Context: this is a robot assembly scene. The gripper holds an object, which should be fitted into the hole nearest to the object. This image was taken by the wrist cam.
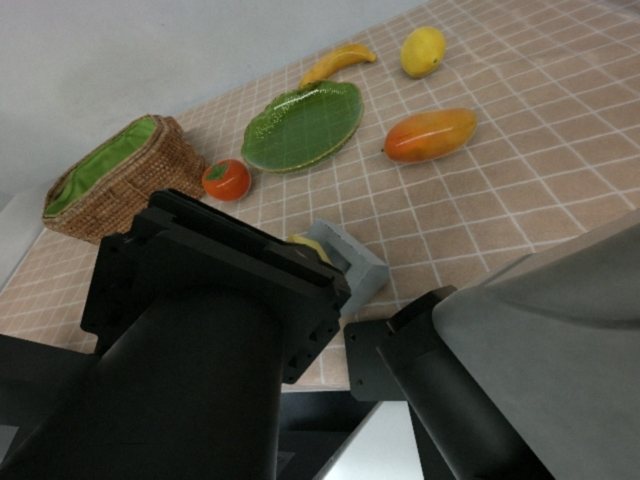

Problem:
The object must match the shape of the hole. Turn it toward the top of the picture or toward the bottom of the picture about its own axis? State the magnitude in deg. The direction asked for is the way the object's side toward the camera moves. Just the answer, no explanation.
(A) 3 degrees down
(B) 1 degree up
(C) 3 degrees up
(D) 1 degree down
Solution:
C

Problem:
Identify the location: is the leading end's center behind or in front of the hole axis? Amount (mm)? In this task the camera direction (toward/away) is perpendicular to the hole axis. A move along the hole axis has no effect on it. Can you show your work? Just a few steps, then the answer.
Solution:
Leading end at [315, 266], hole at [328, 267]
Gap along the axis ≈ 13.2 mm
Pushed straight in, it lands at [323, 266]
Its miss has a component of 5.0 px away from the viewer
Scale that way ≈ 0.79 px/mm
Offset = 5.0 / 0.79 = 6.3 mm
Answer: 6.3 mm behind

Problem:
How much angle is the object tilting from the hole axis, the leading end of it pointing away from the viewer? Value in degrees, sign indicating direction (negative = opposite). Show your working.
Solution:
Leading end at [315, 266]
10 mm back along its center line: [307, 264]
If it were straight, that would be at [308, 265]
The difference has a component of 1.5 px away from the viewer
At about 0.8 px/mm, that's 1.5 / 0.8 = 1.9 mm
Its rear end leans asin(1.9 / 10) = 11° that way, so its leading end points toward the viewer
Answer: -11

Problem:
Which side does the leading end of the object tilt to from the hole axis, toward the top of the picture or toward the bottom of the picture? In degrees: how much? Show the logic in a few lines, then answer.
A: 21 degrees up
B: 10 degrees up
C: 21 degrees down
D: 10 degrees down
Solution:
Leading end at [315, 266]
10 mm back along its center line: [307, 264]
If it were straight, that would be at [308, 265]
The difference has a component of 1.8 px toward the top of the picture
At about 1.08 px/mm, that's 1.8 / 1.08 = 1.7 mm
Its rear end leans asin(1.7 / 10) = 10° that way, so its leading end points toward the bottom of the picture
Answer: D

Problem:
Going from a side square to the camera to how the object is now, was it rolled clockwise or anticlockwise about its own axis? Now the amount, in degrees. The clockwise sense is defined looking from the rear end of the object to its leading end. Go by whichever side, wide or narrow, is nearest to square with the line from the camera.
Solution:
31 degrees clockwise
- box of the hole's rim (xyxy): [307, 240, 352, 296]
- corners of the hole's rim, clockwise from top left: [326, 240], [352, 264], [330, 296], [307, 270]
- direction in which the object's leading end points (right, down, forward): [0.74, 0.29, 0.61]
